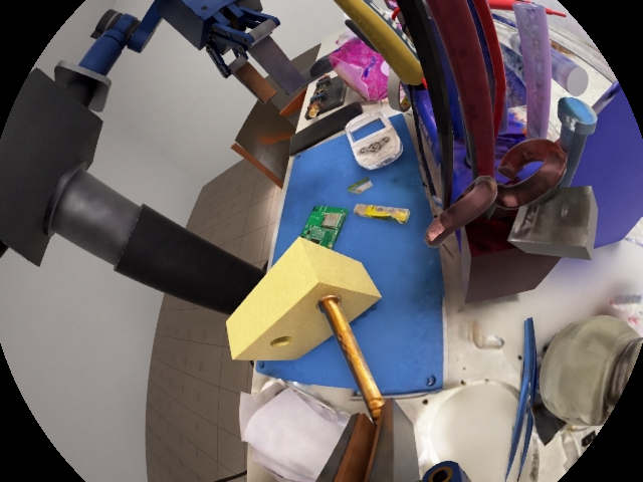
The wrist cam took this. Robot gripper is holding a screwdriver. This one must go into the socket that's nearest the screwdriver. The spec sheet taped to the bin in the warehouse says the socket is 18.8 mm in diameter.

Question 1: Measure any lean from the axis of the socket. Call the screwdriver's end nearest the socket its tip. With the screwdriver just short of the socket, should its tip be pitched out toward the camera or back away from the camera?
Out toward the camera
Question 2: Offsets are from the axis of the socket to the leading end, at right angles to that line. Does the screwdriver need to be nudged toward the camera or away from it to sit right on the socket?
Away from it
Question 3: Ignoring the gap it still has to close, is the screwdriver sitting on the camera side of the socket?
Yes
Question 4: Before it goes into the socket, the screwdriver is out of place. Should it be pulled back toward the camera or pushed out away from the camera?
Pushed out
